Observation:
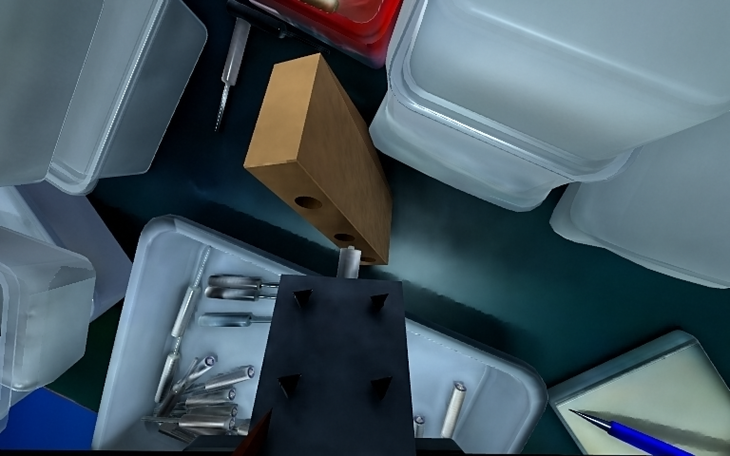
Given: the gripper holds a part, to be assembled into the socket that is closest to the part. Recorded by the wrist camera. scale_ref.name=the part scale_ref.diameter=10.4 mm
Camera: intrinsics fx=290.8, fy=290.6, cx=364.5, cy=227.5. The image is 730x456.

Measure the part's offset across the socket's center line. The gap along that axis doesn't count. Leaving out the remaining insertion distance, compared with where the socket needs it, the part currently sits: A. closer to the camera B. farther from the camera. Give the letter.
A
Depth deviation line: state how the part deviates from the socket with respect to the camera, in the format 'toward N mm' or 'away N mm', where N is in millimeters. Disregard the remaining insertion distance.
toward 4.4 mm
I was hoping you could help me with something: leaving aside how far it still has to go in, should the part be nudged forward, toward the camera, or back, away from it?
back
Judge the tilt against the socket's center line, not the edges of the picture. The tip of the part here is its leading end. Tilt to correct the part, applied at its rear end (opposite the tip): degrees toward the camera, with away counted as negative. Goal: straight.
15°
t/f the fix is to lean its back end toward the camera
true
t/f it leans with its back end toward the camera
false
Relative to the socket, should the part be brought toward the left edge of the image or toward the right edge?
It should be brought toward the left edge.
